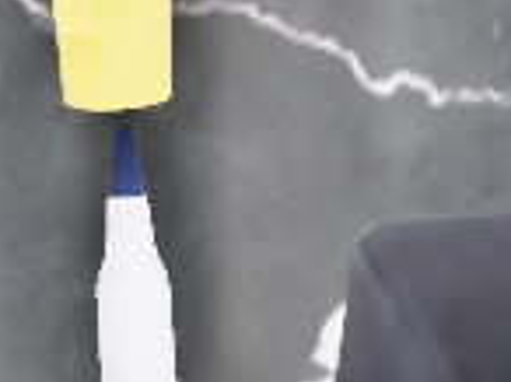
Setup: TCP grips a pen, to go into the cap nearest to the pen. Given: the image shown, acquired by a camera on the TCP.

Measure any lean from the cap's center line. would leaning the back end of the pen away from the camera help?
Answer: yes
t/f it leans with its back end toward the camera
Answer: true
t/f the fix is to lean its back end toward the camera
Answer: false
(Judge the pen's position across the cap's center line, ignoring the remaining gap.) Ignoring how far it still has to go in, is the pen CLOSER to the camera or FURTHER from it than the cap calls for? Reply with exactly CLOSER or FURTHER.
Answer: FURTHER
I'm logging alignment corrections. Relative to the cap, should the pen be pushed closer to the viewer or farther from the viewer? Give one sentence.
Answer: It should be pushed closer to the viewer.
